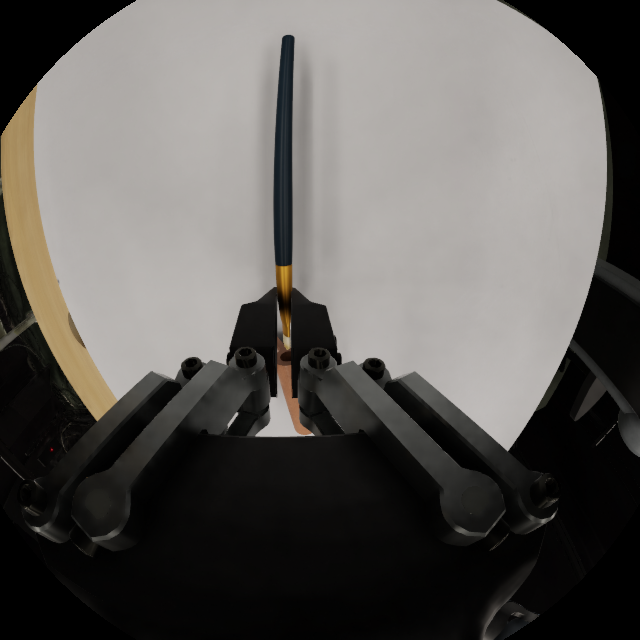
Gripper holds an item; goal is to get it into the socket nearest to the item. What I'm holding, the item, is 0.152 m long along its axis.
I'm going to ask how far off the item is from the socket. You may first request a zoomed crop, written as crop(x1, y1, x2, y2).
crop(240, 290, 340, 390)
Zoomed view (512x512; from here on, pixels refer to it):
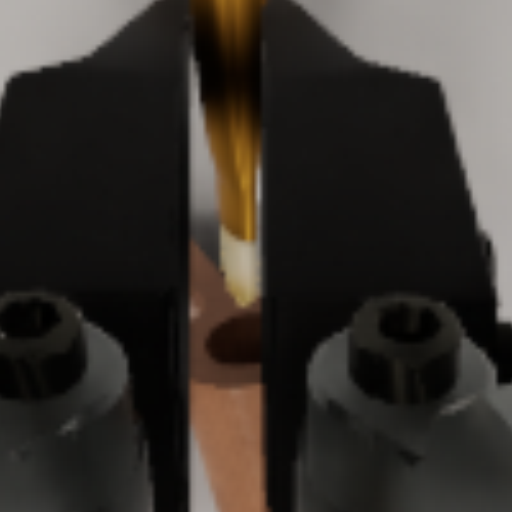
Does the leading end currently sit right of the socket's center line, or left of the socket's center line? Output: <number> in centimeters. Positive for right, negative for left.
0.0
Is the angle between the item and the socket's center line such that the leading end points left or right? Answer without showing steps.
Left
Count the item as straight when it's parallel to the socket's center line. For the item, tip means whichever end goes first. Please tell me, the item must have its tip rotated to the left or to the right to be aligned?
To the right.
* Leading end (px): (241, 304)
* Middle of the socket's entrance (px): (247, 338)
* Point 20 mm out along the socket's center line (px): (206, 165)
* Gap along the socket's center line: 0.3 cm
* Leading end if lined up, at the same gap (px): (241, 314)
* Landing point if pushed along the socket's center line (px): (247, 328)
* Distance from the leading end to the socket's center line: 0.2 cm
